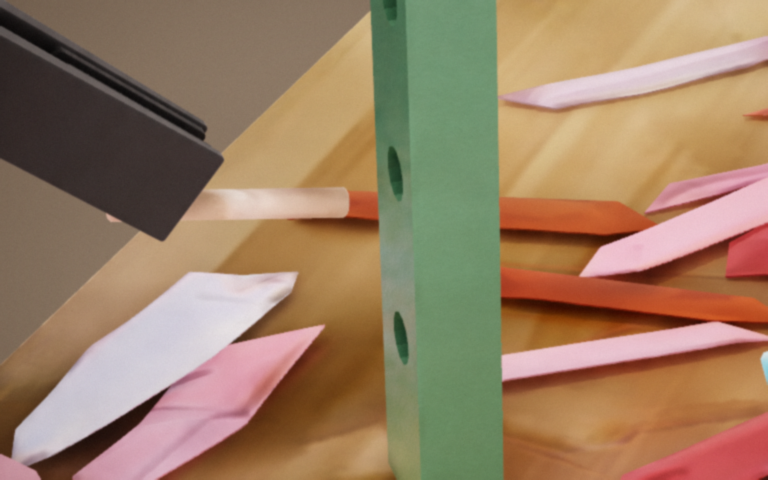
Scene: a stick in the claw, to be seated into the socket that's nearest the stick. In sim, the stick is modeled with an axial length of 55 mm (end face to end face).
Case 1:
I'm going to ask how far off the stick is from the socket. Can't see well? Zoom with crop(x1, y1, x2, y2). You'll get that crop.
crop(180, 20, 450, 290)
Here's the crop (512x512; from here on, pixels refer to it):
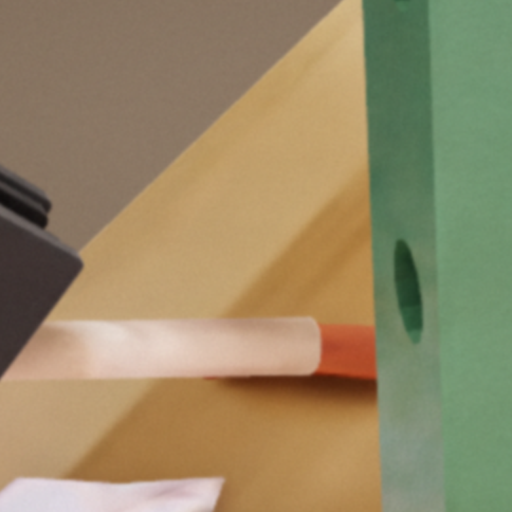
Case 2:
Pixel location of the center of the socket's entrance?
[408, 291]
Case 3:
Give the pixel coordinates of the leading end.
[315, 345]
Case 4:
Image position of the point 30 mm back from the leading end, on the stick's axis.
[70, 349]
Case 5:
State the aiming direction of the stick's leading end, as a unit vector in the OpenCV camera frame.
[0.96, -0.02, 0.27]
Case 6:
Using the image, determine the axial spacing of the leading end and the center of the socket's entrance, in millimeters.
11.7 mm
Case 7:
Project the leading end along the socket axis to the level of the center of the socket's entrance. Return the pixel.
[409, 331]
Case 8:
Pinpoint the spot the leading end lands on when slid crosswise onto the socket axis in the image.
[313, 306]
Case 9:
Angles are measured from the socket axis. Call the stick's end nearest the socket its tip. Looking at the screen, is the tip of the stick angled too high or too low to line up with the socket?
Too low
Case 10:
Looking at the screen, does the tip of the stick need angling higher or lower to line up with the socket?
Higher
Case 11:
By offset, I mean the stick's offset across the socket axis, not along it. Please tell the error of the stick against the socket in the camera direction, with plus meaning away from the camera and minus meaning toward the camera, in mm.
+2.8 mm
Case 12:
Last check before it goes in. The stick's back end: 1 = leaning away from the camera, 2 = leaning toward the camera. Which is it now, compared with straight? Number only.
2
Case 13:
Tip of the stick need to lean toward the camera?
Yes
